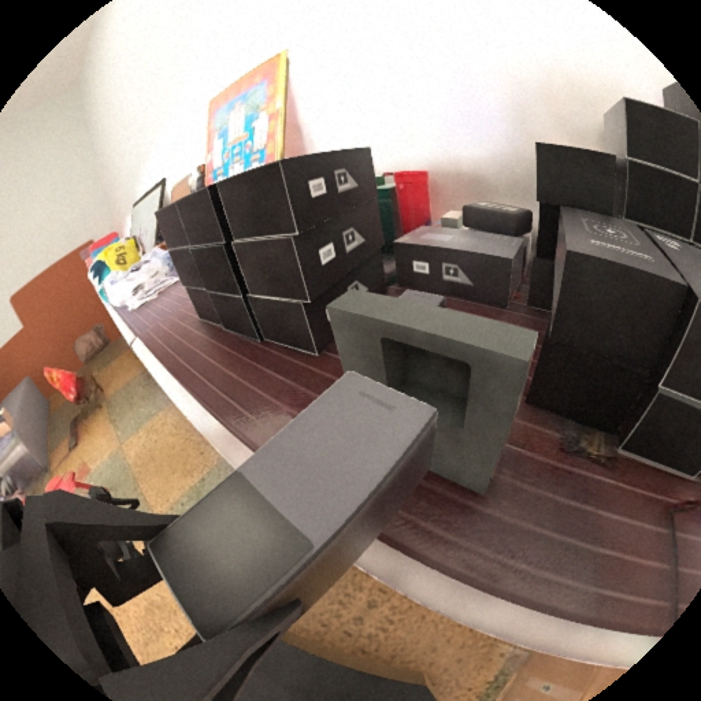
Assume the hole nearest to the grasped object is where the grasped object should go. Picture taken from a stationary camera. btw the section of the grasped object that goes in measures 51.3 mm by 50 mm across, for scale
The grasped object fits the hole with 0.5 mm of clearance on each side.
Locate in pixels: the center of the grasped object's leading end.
[393, 419]

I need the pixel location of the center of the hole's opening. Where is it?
[424, 385]

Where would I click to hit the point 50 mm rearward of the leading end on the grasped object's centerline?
[328, 490]

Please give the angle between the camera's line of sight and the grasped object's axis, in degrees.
60 degrees

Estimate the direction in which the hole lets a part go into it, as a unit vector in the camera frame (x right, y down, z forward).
[0.63, -0.56, 0.54]

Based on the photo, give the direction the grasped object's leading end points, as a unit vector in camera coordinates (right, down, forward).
[0.64, -0.54, 0.55]

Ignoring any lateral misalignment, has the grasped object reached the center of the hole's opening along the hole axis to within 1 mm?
No

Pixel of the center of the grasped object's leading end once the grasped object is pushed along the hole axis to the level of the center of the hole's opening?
[418, 388]

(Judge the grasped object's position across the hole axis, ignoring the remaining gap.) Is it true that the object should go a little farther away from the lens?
No

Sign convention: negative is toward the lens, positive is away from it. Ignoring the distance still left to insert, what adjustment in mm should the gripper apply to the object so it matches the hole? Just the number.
-5.4

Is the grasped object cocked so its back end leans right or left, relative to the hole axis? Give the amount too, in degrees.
Left, 1 degree

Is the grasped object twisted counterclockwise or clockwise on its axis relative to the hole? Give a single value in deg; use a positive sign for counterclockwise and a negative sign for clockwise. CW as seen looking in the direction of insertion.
-2

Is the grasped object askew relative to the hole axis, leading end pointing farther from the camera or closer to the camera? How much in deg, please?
Farther, 1 degree
